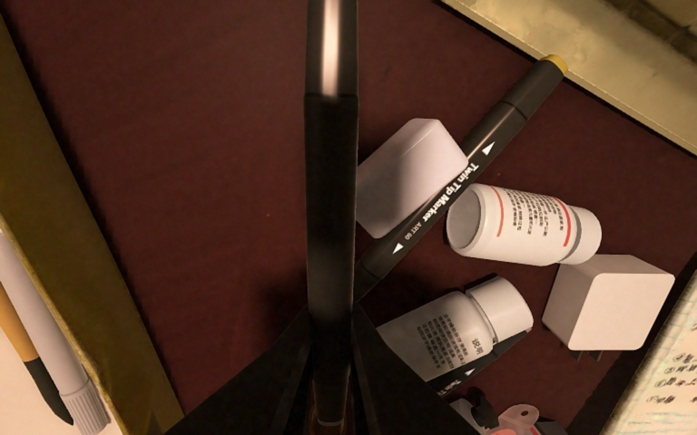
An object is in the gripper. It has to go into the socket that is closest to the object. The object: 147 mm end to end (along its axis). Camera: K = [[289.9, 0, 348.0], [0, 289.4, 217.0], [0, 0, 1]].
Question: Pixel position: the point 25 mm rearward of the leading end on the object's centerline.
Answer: x=330, y=368

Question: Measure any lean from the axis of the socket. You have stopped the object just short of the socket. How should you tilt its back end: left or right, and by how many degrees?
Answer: Right, 5.4°

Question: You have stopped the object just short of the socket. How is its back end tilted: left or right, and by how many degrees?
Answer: Left, 5.4°

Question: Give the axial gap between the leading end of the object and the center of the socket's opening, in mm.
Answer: 10.4

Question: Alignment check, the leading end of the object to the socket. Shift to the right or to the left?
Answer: Left

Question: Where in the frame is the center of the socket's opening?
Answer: x=327, y=420

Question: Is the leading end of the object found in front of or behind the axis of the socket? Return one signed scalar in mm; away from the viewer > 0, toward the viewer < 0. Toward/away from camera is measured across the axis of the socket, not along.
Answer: -4.5

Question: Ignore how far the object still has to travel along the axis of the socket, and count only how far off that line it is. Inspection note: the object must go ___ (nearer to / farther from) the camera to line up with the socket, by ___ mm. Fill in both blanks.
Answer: Farther from, 4.5 mm

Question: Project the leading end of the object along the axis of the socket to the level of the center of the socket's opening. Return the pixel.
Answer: x=328, y=430

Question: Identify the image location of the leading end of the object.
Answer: x=330, y=413

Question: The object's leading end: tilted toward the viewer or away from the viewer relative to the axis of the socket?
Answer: Away

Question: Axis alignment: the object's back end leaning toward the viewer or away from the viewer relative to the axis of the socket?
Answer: Toward

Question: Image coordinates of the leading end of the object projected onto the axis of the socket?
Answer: x=330, y=403

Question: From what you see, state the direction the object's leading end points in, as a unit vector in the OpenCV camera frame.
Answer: [-0.03, 0.93, 0.36]

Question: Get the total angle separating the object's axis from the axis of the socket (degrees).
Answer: 5.7
